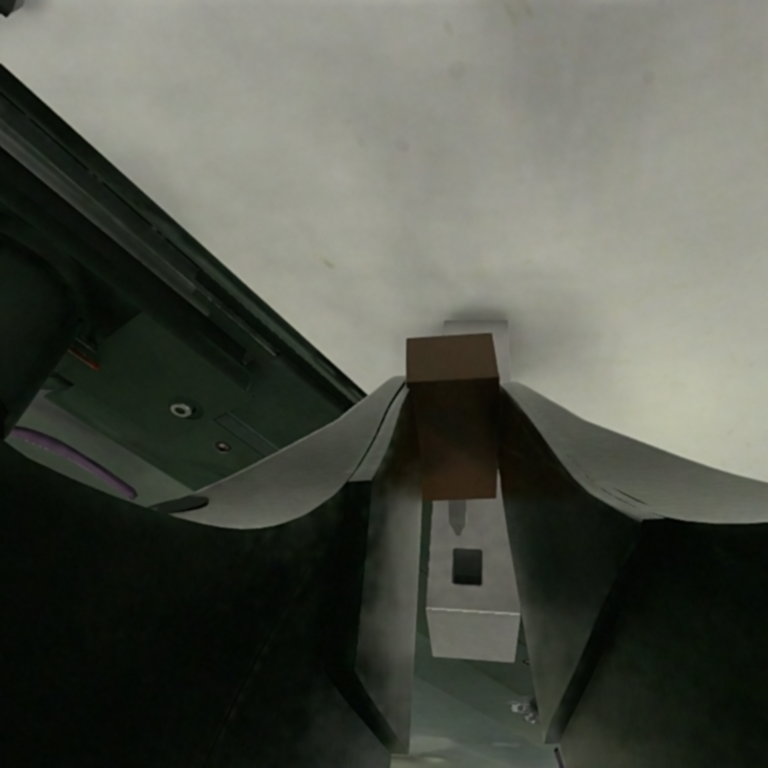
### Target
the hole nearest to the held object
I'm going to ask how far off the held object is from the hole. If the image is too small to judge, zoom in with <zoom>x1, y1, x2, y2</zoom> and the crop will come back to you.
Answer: <zoom>310, 460, 600, 750</zoom>
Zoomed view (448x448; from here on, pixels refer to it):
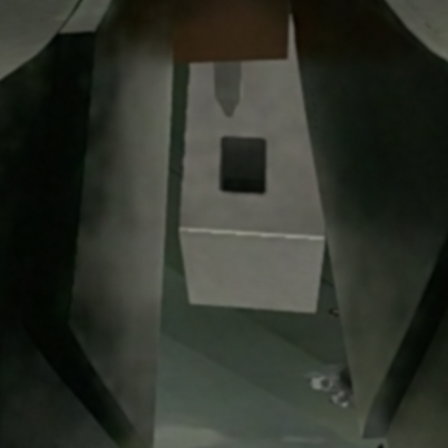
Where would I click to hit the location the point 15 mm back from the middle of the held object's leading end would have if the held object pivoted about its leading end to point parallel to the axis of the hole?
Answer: (226, 55)
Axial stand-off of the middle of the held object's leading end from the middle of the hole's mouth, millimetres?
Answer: 31.3 mm
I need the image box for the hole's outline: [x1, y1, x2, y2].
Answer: [218, 135, 266, 194]
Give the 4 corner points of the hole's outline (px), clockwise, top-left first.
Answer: (220, 135), (266, 138), (266, 194), (218, 191)
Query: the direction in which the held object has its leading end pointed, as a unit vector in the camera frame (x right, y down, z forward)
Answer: [0.11, 0.75, 0.66]
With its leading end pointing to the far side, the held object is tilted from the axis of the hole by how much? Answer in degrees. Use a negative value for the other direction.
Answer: -5.4
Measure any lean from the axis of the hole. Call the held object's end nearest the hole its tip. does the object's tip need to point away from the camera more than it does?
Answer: yes
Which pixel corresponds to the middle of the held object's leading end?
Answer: (228, 107)
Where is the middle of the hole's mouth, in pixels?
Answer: (242, 164)
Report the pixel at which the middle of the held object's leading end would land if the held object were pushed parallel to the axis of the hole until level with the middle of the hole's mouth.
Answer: (232, 194)
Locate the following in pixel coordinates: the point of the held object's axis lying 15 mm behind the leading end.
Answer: (226, 47)
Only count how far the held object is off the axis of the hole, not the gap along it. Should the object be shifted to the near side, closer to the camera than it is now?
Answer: No
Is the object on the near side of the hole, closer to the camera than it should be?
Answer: Yes
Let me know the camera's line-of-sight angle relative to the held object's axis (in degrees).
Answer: 34.8
